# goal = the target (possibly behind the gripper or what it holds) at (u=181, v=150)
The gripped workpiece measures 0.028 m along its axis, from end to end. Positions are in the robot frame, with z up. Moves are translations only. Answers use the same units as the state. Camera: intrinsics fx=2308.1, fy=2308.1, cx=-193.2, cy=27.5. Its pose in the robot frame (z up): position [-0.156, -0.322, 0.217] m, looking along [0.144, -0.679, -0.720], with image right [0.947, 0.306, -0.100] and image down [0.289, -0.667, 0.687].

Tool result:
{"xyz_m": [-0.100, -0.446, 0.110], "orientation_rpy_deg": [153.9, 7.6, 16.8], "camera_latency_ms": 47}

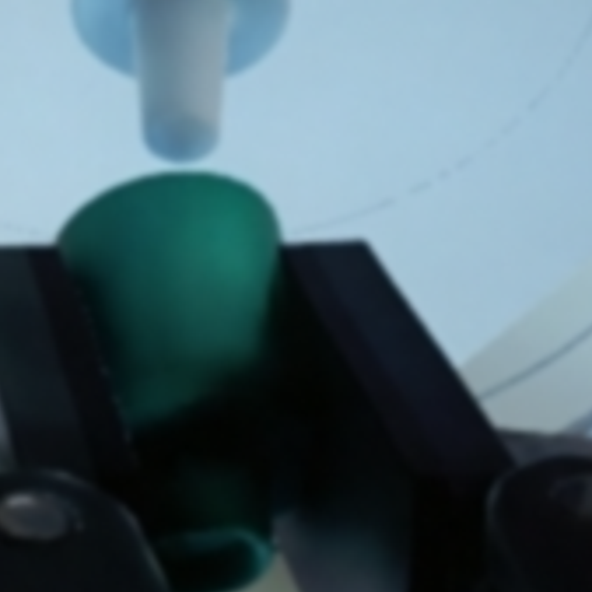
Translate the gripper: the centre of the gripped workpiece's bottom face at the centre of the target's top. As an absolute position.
[-0.099, -0.444, 0.102]
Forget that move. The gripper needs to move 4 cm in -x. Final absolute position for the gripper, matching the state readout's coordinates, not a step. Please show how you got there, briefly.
Now at [-0.100, -0.446, 0.110]
Move by [-0.040, 0.000, 0.000]
x: -0.100 - 0.040 = -0.140
y: -0.446 + 0.000 = -0.446
z: 0.110 + 0.000 = 0.110
Final answer: [-0.140, -0.446, 0.110]
